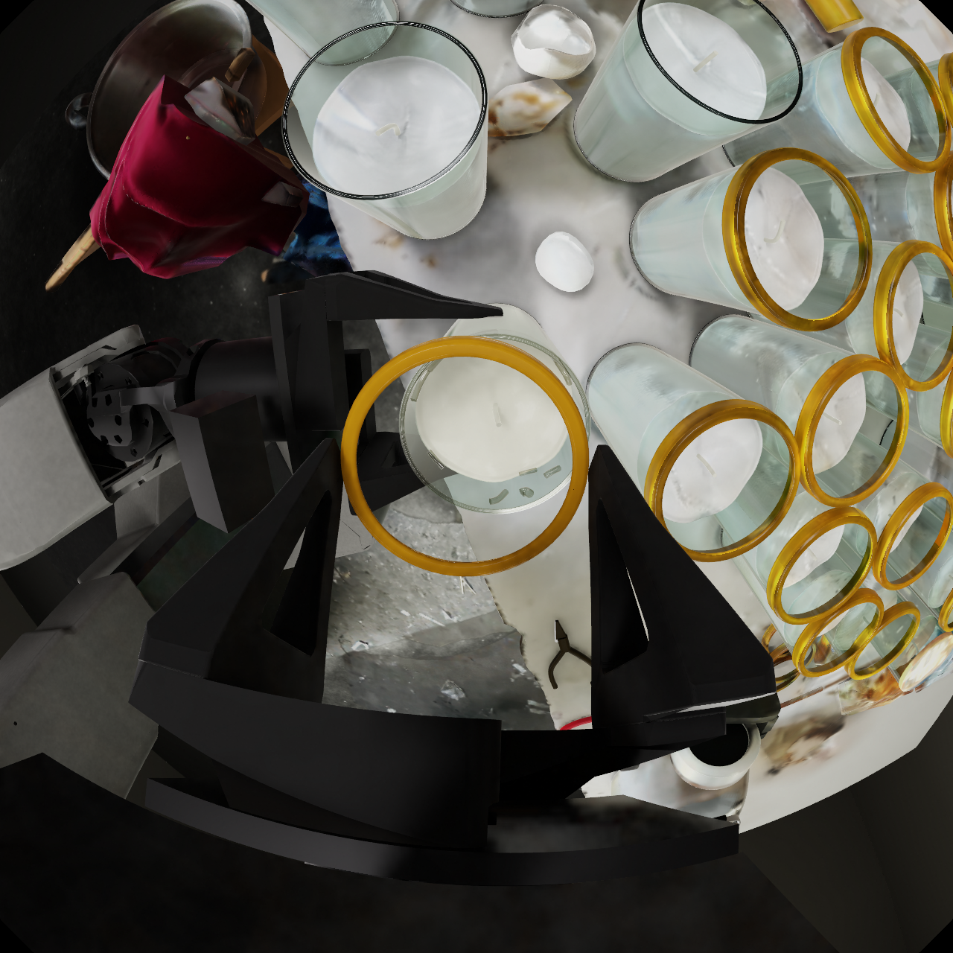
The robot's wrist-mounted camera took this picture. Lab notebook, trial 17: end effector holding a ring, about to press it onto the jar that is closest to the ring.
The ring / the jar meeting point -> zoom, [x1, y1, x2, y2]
[280, 210, 730, 660]
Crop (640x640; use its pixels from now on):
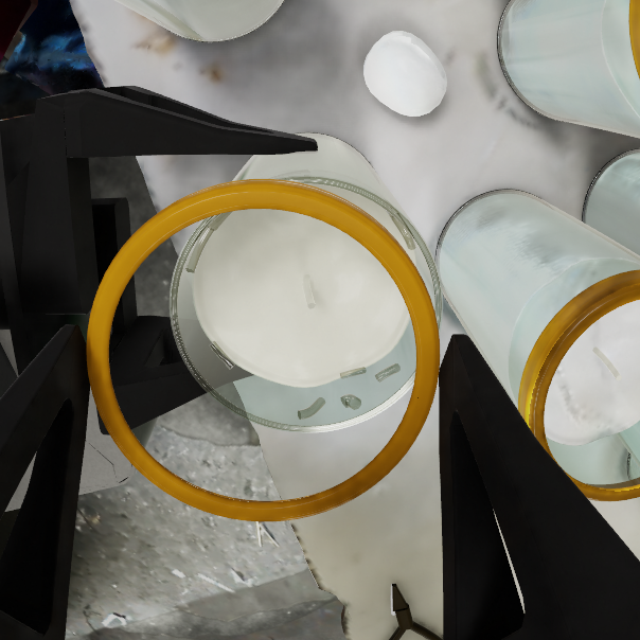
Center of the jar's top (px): (306, 314)
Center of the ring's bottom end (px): (262, 355)
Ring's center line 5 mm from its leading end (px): (261, 362)
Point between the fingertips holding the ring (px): (261, 346)
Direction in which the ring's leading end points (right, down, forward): [0.02, -0.33, 0.94]
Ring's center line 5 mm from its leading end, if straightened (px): (261, 364)
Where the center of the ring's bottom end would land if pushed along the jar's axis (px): (269, 316)
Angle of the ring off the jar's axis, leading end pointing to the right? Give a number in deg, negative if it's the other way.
-1
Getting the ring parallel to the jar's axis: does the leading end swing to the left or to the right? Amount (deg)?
Right, 1°
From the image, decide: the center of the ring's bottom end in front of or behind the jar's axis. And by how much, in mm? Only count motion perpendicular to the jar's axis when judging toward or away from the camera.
Behind, 1.6 mm
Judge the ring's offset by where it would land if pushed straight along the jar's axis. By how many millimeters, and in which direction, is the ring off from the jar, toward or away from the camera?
1.6 mm away from the camera
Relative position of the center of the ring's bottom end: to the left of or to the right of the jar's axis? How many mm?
Left, 9.1 mm
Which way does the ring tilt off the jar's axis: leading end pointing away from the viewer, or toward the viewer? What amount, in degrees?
Away, 7°
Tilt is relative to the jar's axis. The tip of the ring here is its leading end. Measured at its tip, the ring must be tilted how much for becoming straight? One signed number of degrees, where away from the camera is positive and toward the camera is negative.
-7°
